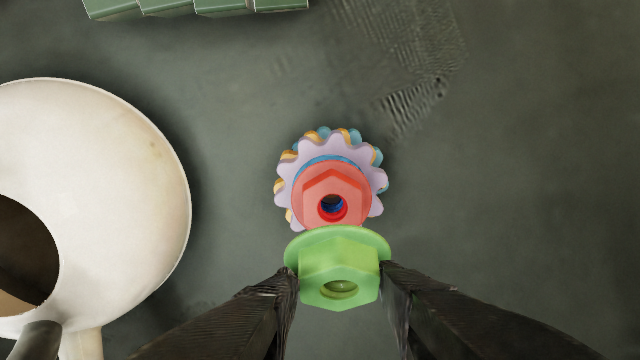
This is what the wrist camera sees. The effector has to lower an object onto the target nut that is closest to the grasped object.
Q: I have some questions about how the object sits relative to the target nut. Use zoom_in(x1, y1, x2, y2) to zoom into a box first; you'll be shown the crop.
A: zoom_in(230, 130, 430, 330)
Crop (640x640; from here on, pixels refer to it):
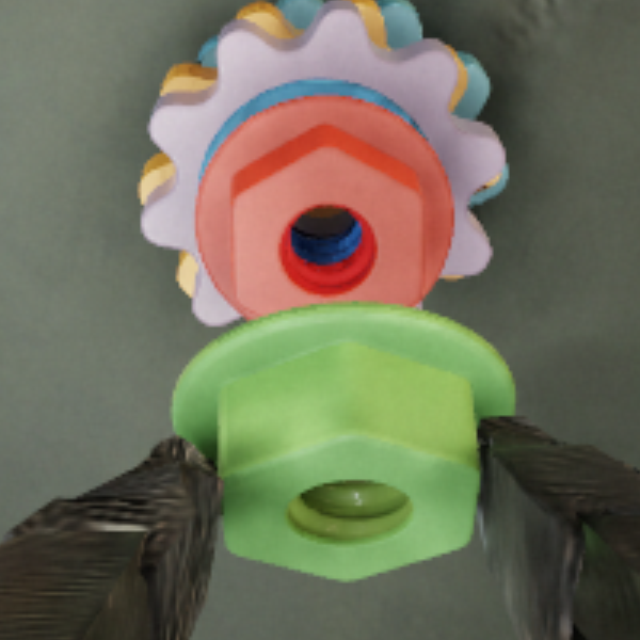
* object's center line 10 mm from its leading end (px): [347, 486]
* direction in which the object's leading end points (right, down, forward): [-0.02, -0.73, 0.68]
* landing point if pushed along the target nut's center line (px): [328, 264]
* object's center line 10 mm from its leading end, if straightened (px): [347, 446]
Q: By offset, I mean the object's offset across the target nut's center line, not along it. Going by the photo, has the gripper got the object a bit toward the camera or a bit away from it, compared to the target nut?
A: A bit away from the camera, 2 mm.
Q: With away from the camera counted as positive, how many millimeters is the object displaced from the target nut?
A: 2 mm
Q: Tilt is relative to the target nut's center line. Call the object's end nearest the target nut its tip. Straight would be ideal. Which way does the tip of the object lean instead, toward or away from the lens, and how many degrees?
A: Toward the lens, 30°
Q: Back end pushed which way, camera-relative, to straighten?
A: Toward the camera.
